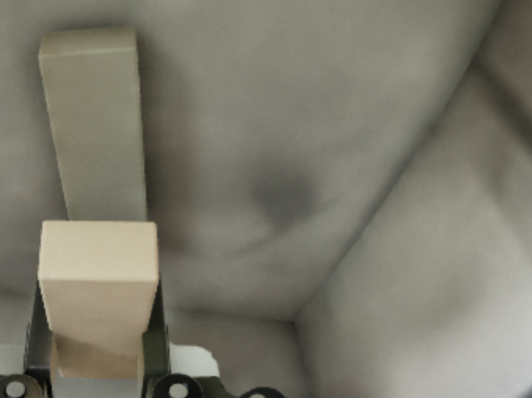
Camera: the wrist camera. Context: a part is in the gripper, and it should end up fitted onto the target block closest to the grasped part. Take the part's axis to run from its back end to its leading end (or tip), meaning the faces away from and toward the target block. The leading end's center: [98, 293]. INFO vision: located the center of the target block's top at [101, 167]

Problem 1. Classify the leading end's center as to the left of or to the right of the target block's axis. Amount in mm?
0.0 mm
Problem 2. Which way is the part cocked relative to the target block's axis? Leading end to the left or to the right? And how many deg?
0°
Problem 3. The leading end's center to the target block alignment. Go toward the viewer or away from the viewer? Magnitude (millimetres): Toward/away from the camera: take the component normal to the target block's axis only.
toward, 22.1 mm
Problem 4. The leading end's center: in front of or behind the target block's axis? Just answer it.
behind
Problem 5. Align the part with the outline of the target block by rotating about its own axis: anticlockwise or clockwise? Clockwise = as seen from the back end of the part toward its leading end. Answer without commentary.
anticlockwise
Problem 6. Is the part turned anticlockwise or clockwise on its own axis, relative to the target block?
clockwise
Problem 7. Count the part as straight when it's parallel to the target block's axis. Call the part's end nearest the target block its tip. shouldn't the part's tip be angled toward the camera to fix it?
no
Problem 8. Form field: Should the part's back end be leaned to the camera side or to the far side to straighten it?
The back end should be leaned 12° to the camera side.
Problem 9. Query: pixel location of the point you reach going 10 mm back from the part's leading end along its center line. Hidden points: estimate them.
[98, 326]
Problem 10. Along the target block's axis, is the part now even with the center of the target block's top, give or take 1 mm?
no
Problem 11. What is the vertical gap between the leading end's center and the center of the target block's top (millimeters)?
28.2 mm
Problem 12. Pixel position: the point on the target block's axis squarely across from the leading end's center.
[99, 239]
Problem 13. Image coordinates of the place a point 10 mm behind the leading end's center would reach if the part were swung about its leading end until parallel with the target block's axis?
[98, 322]
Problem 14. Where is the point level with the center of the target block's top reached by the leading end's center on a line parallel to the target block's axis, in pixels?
[100, 222]
